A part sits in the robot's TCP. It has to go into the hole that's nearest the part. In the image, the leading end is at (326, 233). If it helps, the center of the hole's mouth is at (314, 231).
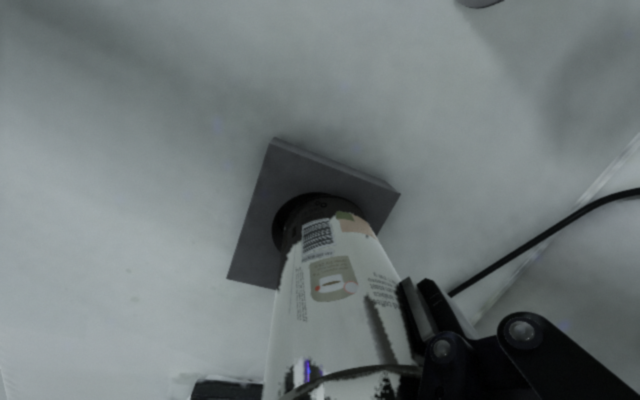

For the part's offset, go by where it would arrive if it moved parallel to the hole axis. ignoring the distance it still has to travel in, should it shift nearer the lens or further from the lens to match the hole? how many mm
nearer the lens, 3 mm
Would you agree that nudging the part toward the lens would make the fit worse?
No
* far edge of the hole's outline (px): (321, 265)
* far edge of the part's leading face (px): (331, 266)
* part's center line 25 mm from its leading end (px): (329, 251)
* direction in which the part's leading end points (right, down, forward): [-0.08, -0.40, 0.91]
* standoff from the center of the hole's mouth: 2 mm
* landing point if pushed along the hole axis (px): (325, 233)
